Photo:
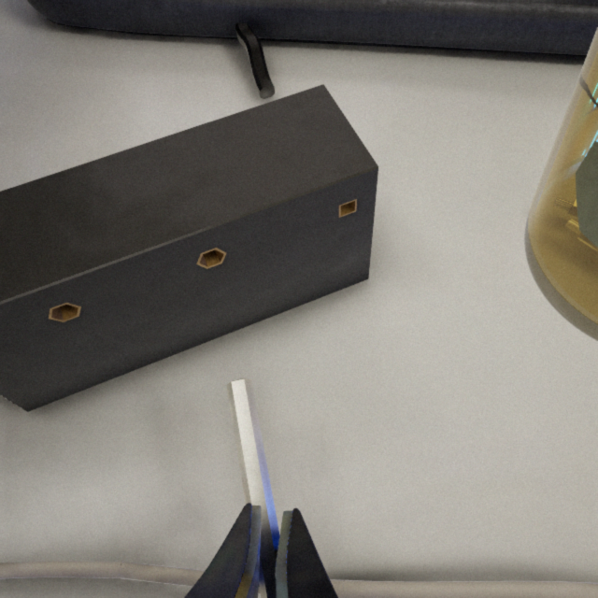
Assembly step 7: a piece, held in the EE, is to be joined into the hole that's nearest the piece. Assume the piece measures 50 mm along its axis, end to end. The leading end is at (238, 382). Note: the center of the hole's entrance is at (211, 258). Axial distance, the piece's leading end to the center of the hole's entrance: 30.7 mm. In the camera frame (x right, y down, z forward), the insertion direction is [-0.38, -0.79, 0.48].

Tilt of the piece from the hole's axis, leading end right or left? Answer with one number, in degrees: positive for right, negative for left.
11
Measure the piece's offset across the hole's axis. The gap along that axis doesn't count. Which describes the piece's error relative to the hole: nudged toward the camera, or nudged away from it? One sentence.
It's nudged away from the camera.
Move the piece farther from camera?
No
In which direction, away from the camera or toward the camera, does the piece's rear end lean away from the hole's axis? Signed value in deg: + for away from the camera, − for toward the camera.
8
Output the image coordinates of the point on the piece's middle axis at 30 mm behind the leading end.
(264, 531)
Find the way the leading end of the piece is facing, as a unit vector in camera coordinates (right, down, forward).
[-0.21, -0.91, 0.37]
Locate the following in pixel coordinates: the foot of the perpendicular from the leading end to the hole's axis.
(255, 369)
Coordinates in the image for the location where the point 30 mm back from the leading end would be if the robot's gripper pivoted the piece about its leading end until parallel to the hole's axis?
(290, 520)
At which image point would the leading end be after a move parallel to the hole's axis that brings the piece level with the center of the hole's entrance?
(197, 272)
